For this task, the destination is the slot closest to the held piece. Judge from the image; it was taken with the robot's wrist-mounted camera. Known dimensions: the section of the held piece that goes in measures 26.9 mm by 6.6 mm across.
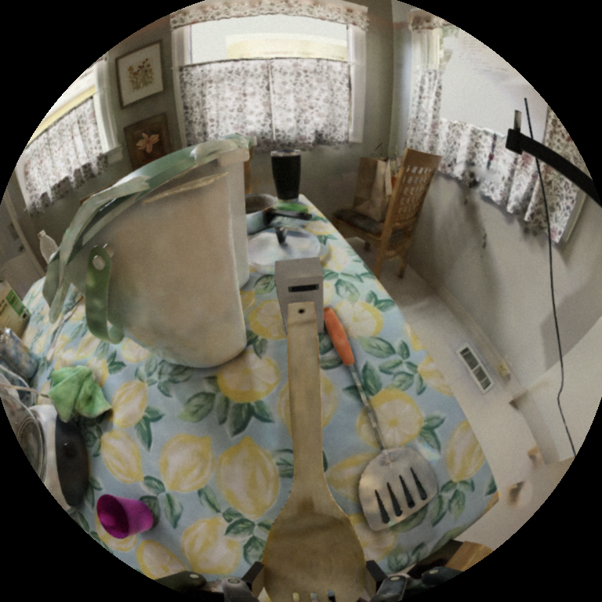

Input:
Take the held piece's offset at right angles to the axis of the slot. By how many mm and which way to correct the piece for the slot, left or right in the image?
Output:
4.4 mm right
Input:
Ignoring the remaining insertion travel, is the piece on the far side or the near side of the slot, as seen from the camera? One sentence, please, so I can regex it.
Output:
It is on the far side.
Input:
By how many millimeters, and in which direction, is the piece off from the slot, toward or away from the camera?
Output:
2.4 mm away from the camera
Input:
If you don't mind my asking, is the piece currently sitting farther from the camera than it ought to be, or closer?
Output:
farther
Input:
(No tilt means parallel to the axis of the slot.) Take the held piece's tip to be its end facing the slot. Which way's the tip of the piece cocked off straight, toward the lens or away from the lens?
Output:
Away
